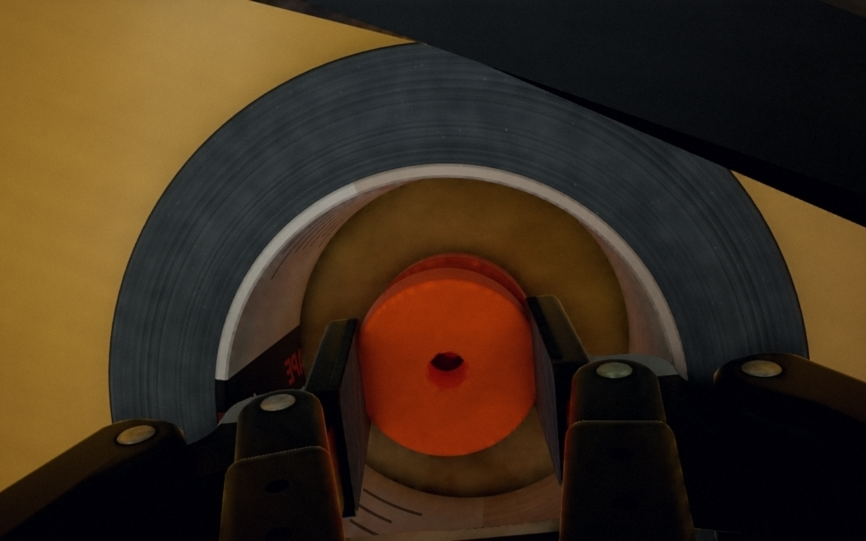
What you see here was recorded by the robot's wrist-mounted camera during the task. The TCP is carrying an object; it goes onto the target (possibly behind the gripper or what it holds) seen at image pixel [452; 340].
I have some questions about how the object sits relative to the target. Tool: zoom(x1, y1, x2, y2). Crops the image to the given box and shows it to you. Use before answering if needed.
zoom(310, 241, 610, 541)
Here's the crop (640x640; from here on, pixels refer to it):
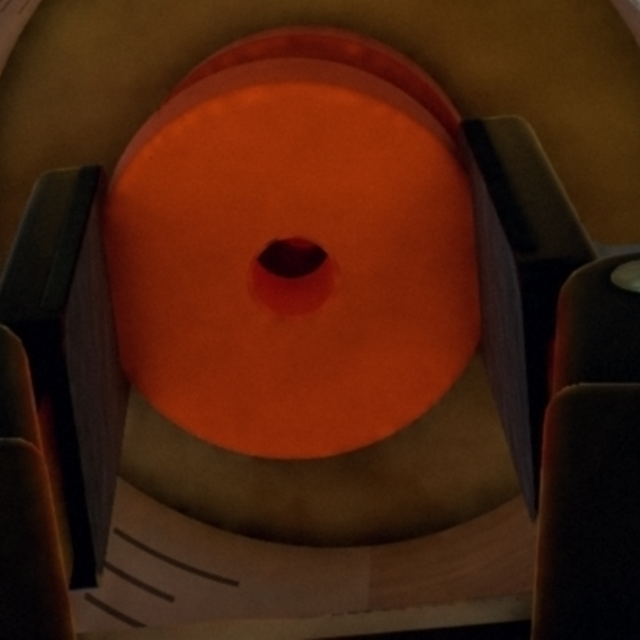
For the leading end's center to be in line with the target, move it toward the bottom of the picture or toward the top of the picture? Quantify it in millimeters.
Up, 0.3 mm
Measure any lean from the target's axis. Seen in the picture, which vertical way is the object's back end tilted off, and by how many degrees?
Down, 7°
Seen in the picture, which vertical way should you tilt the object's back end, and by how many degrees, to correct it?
Up, 7°
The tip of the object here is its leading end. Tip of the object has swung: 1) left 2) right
1
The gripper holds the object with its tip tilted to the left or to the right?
The tip is tilted to the left.
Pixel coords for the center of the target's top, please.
x=302, y=212
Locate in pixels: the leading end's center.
x=291, y=239
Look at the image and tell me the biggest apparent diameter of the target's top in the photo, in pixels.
358 px
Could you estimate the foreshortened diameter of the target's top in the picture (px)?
344 px
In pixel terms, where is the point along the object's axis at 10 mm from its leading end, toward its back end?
x=293, y=279
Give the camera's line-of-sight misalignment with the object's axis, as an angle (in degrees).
20 degrees
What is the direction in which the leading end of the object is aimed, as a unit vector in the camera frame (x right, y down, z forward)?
[-0.01, -0.25, 0.97]
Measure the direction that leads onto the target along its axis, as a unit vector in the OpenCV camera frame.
[0.09, -0.13, 0.99]
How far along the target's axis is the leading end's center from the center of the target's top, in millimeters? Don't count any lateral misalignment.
Hard to tell when looking along the axis: probably 0 to 15 mm. A look from the side would settle it.
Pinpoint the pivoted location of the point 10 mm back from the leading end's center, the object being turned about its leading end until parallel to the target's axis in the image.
x=283, y=266
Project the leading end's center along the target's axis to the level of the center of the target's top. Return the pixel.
x=298, y=215
